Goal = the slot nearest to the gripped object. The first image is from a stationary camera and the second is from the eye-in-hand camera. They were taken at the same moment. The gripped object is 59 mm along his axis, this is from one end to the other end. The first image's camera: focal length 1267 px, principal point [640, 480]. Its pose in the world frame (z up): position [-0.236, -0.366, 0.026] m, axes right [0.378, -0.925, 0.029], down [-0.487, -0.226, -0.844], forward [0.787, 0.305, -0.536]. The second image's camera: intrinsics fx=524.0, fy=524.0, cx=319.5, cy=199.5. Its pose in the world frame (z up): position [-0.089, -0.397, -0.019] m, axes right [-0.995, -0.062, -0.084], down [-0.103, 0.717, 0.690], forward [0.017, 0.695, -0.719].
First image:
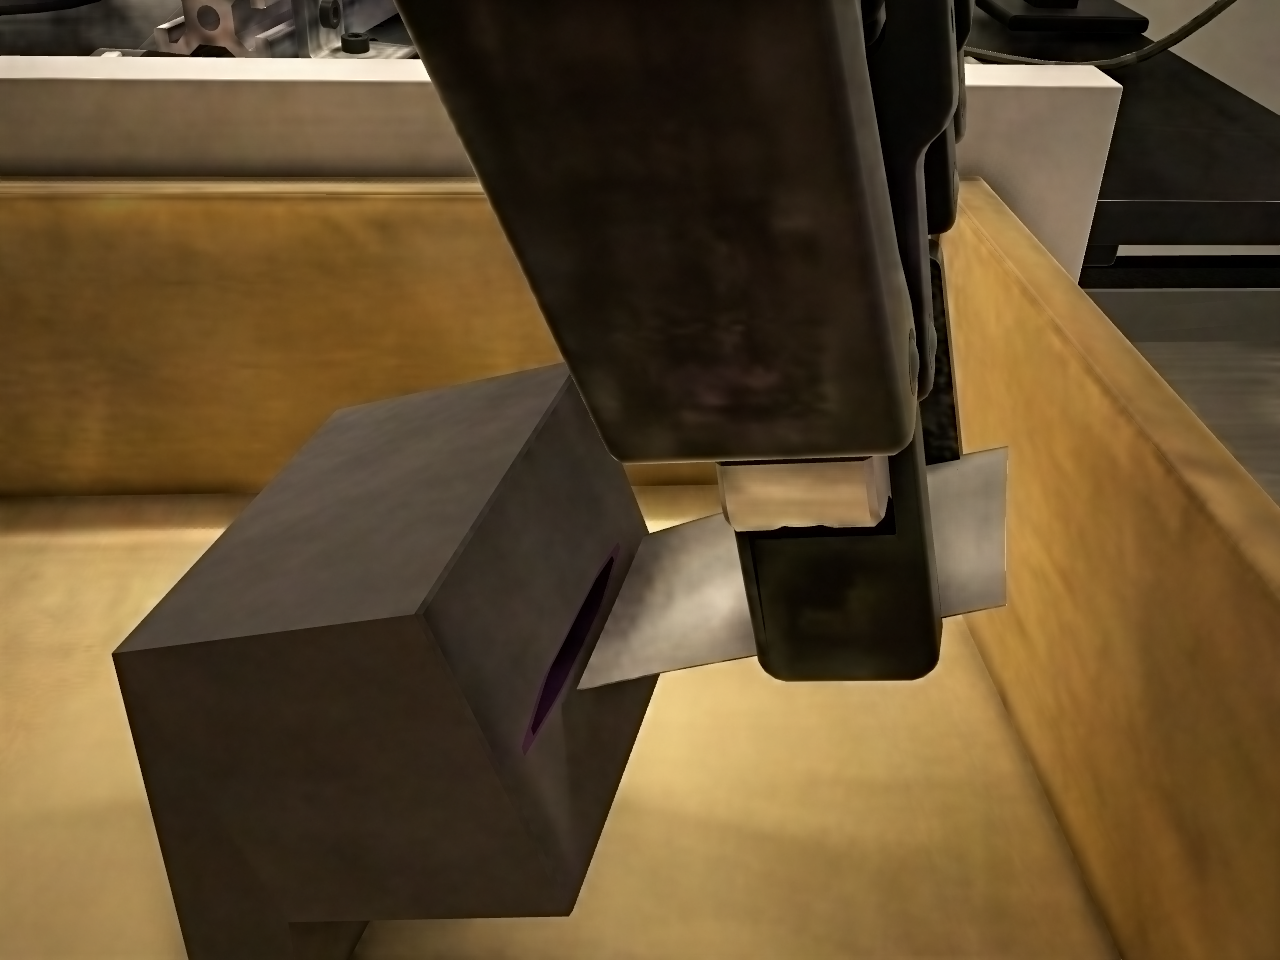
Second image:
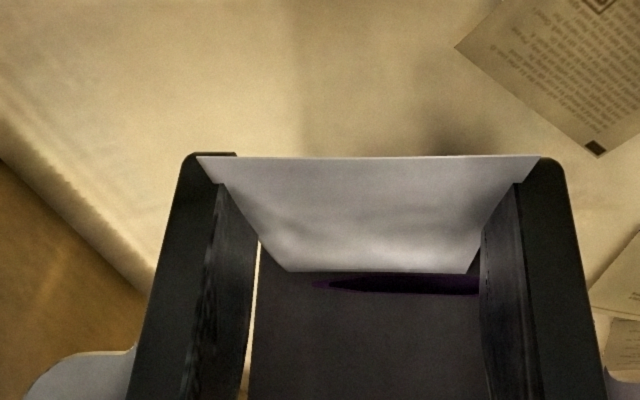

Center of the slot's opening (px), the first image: [576, 637]
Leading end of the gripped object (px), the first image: [610, 607]
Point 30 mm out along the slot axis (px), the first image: [778, 614]
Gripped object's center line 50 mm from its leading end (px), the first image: [943, 528]
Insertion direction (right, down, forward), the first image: [-0.91, 0.15, 0.38]
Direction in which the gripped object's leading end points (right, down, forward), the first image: [-0.89, 0.25, 0.39]
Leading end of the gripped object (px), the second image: [374, 272]
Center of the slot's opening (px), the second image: [419, 284]
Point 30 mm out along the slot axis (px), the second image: [434, 232]
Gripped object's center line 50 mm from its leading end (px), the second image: [360, 186]
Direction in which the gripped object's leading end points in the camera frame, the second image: [0.13, 0.34, 0.93]
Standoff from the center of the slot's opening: 2 mm
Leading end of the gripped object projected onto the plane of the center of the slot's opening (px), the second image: [374, 274]
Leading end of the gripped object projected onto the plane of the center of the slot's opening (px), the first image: [600, 609]
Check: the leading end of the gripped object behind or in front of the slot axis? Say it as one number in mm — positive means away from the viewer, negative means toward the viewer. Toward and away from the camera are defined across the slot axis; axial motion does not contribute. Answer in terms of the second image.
1
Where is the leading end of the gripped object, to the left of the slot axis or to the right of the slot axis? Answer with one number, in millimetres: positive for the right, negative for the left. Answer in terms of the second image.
-10
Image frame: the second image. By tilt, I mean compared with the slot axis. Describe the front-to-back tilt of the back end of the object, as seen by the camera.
Leaning toward the camera
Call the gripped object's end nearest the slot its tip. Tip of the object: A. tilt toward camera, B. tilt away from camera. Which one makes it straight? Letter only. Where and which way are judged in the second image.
A
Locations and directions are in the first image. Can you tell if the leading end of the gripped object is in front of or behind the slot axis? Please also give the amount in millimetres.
Behind, 9 mm
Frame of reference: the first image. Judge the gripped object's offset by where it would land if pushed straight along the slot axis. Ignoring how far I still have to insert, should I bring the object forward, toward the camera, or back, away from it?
I should bring it forward.
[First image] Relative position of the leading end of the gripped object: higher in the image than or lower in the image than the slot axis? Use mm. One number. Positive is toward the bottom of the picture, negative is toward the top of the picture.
-4
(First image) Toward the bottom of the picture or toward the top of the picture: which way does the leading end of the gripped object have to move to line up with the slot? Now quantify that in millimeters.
Down, 4 mm
